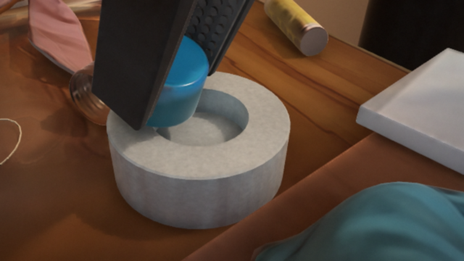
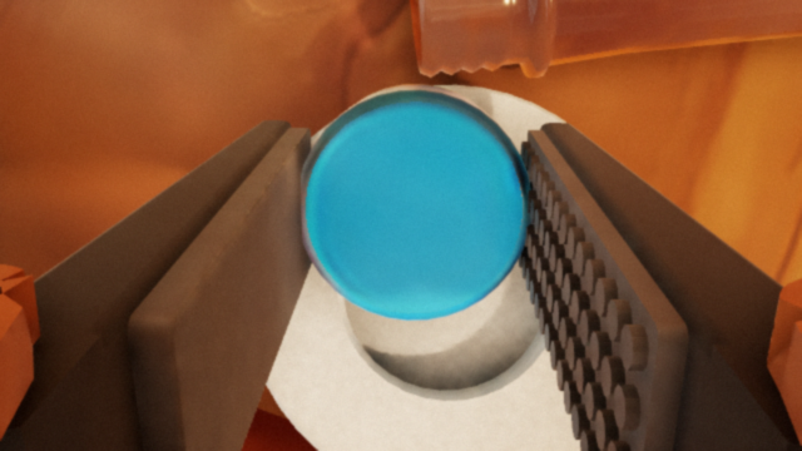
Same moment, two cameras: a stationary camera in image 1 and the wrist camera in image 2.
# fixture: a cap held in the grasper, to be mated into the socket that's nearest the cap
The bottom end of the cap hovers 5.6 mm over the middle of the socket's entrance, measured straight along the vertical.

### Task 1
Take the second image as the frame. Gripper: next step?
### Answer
Tilt the cap's rear end 18° up in the image, pivoting on its leading end. Move the cap 5.8 mm right and 16.5 mm down in the image. Then guide it straight in.
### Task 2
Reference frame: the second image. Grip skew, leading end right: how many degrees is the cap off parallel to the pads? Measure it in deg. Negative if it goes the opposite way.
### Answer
0
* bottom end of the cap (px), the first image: (155, 95)
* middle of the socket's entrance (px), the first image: (199, 114)
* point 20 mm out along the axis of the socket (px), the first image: (199, 68)
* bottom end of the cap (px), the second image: (415, 184)
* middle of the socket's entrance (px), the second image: (449, 286)
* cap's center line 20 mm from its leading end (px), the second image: (413, 210)
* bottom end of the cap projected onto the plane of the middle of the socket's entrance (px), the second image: (414, 189)
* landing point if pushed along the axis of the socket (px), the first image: (156, 107)
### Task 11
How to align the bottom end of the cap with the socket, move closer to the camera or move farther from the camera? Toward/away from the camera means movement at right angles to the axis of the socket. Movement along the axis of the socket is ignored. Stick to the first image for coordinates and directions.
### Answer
closer
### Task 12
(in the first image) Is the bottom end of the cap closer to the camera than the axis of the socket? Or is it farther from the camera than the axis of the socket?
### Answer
farther
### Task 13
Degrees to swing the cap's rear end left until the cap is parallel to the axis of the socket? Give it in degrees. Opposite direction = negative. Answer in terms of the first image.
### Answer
13
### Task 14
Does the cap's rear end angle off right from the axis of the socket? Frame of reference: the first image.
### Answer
yes
